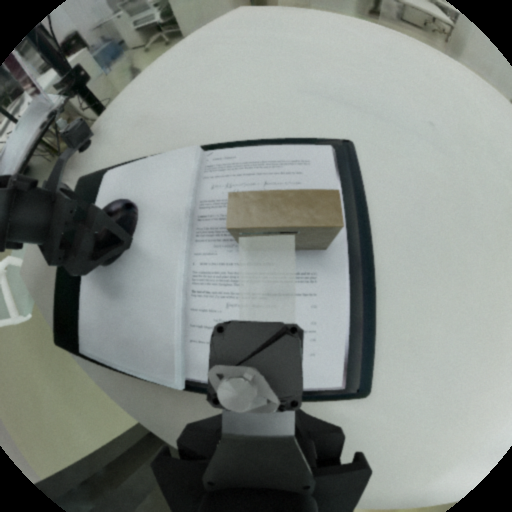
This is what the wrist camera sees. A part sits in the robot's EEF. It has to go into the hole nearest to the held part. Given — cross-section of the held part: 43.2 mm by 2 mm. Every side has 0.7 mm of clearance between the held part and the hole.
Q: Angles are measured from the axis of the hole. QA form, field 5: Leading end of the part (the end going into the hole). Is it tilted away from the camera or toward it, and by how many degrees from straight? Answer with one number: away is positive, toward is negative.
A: -8°

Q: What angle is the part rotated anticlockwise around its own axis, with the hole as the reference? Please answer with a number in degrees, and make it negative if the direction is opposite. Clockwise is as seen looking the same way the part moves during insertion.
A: 6

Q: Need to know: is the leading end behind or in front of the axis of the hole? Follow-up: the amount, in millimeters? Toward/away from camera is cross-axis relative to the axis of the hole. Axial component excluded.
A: Can't tell exactly from this view: probably between 14 mm in front and 2 mm in front. A closer look or another angle would help.
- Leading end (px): (266, 236)
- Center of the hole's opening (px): (269, 233)
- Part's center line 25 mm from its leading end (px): (266, 269)
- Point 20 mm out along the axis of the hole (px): (269, 257)
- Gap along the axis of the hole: 4 mm
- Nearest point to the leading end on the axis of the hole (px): (269, 238)
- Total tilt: 8 deg
